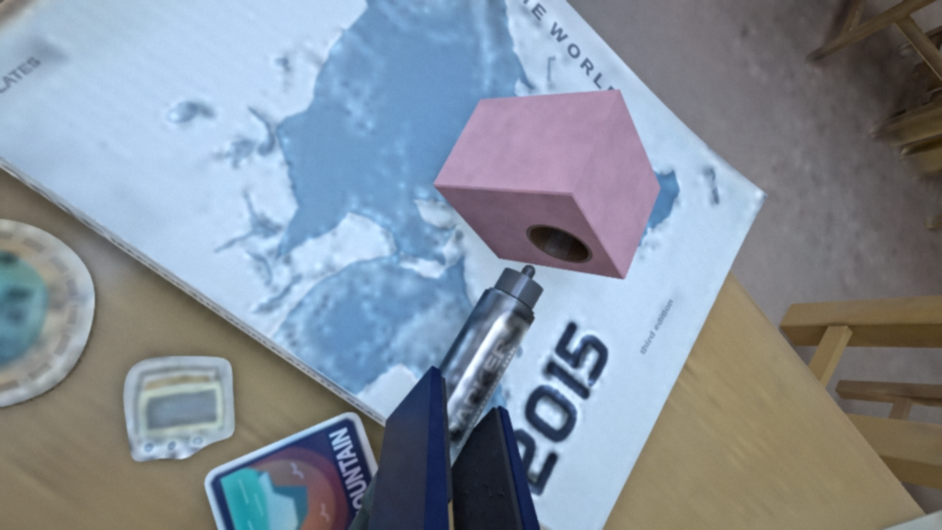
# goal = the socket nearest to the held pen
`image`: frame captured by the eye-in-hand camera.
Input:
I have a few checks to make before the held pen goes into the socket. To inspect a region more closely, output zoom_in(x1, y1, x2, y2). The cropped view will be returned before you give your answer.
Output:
zoom_in(370, 200, 620, 450)
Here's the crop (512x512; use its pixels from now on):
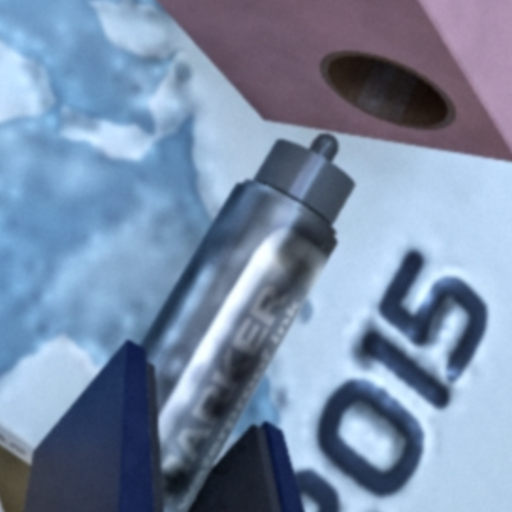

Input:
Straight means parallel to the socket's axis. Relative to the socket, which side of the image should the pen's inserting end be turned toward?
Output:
Left

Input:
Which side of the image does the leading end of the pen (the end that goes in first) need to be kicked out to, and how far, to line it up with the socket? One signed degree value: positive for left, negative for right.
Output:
6°

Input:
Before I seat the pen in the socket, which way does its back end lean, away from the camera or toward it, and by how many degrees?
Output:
Away from the camera, by 8 degrees.

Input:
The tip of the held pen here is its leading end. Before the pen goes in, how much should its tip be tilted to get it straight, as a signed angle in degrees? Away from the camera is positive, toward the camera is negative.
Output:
+8°

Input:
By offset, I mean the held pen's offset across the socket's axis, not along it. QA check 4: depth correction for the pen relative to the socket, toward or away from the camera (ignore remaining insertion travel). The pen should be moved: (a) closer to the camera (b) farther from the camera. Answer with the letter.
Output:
a
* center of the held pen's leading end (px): (331, 135)
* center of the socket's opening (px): (386, 91)
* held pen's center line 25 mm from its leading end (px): (260, 258)
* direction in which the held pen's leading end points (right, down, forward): [0.51, -0.84, 0.17]
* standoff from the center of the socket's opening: 8.0 mm
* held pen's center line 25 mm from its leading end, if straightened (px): (274, 261)
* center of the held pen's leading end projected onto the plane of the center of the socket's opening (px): (349, 97)
